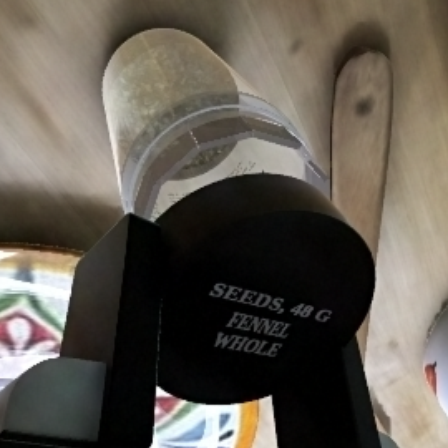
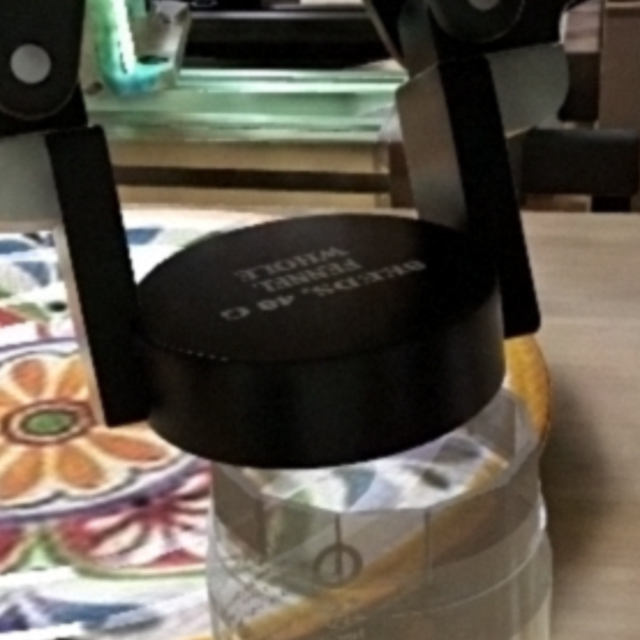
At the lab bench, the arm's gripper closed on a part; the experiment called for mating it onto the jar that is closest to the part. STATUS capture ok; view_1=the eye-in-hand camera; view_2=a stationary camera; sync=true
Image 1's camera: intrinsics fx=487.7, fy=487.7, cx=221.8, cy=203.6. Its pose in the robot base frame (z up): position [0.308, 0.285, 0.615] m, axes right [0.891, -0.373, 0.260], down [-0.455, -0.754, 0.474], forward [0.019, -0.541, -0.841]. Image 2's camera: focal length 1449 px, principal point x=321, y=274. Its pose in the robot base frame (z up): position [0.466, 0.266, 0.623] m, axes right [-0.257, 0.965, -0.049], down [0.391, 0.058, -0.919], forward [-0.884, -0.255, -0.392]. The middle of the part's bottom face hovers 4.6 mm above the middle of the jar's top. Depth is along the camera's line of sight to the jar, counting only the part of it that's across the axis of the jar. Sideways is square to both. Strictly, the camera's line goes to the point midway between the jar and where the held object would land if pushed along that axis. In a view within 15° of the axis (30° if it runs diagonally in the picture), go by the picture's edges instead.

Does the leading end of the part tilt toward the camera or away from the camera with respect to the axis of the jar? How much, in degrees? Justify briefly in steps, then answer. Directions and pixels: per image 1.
If it were straight, the part would be seen about 41° from end-on
It's seen about 44° from end-on
Its back end leans 44 - 41 = 3° away from the camera, so its leading end points toward the camera
Answer: toward, 3°
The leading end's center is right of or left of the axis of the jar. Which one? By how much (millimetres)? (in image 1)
left, 4.7 mm
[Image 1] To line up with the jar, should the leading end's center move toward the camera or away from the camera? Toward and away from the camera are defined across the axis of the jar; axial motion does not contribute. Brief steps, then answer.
Image 1: leading end at x=240, y=274, jar at x=240, y=226
Image 2: leading end at x=321, y=374, jar at x=372, y=428
Let g be the gap along the axis, d the offset away from image 1's camera, and s the offset to the right in image 1
s ≈ -4.7 mm
In image 1 it looks 8.6 mm out along the axis: 0.59 g + 0.81 d + 0.03 s = 8.6
In image 2 it looks 7.1 mm out along the axis: 0.87 g + 0.11 d - 0.48 s = 7.1
Solving: g = 4.6 mm, d = 7.4 mm
Answer: toward
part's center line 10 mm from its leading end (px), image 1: x=257, y=308
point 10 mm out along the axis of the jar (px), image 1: x=256, y=253
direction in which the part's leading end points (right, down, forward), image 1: [-0.29, -0.51, 0.81]
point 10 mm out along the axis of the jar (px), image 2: x=369, y=357
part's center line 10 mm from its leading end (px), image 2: x=313, y=304
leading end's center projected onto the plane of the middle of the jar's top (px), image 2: x=323, y=406
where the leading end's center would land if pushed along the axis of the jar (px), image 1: x=233, y=262
